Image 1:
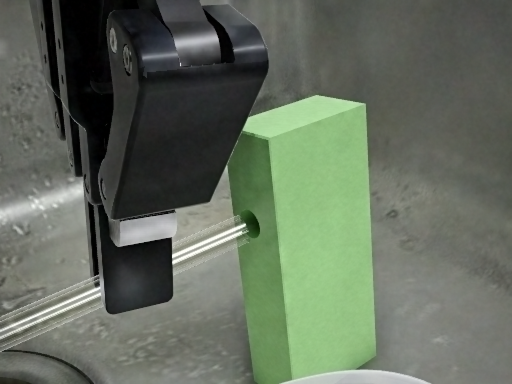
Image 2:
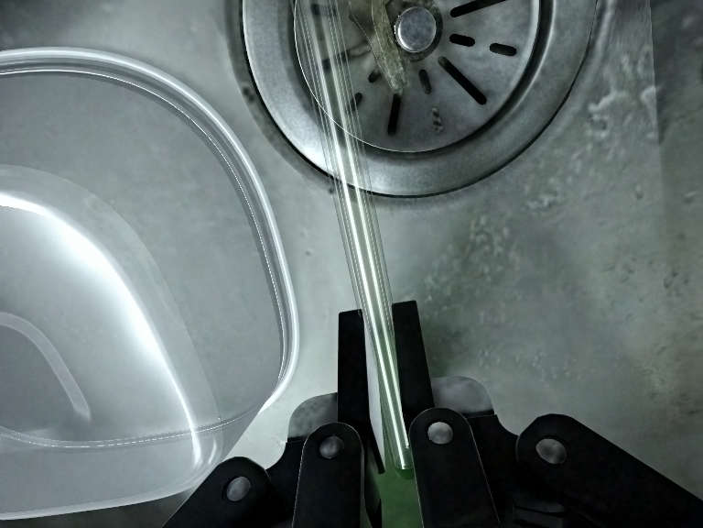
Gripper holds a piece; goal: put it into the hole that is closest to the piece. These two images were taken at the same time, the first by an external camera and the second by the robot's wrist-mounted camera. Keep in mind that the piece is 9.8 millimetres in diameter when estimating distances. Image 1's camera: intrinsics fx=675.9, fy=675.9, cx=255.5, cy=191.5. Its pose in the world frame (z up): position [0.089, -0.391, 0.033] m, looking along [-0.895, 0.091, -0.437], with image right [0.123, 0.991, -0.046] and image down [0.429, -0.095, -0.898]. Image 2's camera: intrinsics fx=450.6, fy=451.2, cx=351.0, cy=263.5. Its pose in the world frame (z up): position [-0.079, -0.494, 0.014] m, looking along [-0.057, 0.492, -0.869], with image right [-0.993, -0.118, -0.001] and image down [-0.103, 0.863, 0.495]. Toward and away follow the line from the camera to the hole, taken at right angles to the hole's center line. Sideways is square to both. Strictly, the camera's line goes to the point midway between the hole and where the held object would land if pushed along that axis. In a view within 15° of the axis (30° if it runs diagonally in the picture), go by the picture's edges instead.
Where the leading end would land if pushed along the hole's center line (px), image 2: x=409, y=462
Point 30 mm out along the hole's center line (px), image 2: x=369, y=401
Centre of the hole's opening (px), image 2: x=410, y=463
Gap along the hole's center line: 3 mm
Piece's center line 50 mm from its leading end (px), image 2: x=377, y=314
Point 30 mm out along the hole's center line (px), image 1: x=176, y=256
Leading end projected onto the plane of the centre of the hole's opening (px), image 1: x=250, y=225
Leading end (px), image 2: x=405, y=457
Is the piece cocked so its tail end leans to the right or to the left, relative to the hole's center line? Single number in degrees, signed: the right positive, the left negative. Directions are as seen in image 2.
17
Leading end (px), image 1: x=244, y=228
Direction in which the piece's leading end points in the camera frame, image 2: [0.20, 0.92, 0.34]
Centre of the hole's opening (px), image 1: x=249, y=223
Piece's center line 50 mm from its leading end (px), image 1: x=103, y=289
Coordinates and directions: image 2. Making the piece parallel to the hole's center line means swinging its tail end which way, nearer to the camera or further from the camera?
Nearer
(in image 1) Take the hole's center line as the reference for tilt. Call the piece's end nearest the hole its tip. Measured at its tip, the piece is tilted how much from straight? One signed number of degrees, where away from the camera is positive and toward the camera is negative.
-17°
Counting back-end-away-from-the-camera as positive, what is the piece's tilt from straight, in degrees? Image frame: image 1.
17 degrees
